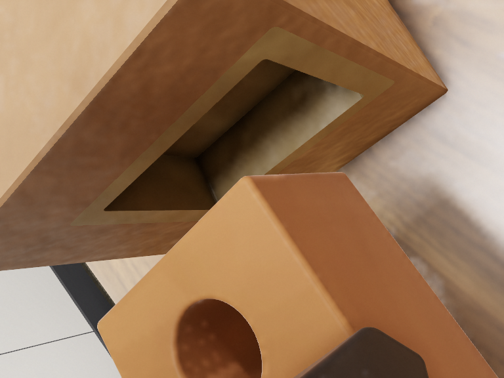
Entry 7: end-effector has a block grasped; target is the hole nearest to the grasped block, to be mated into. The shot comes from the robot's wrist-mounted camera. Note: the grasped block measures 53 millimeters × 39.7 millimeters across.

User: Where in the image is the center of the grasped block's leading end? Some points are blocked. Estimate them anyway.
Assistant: (222, 244)

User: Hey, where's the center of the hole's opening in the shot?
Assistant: (236, 152)

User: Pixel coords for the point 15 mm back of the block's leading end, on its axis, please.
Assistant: (257, 301)

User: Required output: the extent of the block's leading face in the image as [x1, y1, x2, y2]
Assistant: [93, 169, 343, 324]

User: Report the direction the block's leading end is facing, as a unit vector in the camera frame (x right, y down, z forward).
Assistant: [-0.53, -0.79, 0.32]

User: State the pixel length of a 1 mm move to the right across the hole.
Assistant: 4.2

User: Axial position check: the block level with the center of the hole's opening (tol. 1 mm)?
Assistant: no

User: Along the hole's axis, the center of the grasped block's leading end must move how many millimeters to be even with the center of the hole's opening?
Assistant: 18.9 mm

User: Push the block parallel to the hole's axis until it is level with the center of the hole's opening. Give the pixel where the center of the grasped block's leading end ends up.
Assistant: (192, 174)

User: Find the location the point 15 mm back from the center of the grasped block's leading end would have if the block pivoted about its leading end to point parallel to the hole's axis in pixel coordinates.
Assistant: (249, 306)

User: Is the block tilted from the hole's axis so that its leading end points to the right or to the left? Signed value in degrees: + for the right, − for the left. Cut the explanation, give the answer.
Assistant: -8

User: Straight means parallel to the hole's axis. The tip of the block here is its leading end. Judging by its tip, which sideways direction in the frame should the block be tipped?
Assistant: Right

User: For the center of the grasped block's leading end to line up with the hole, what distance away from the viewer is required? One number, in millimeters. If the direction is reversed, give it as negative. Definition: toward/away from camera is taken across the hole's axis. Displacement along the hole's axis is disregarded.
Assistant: -1.2

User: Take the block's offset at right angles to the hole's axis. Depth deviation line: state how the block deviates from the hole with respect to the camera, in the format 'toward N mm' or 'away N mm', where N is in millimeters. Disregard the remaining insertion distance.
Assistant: away 1.2 mm
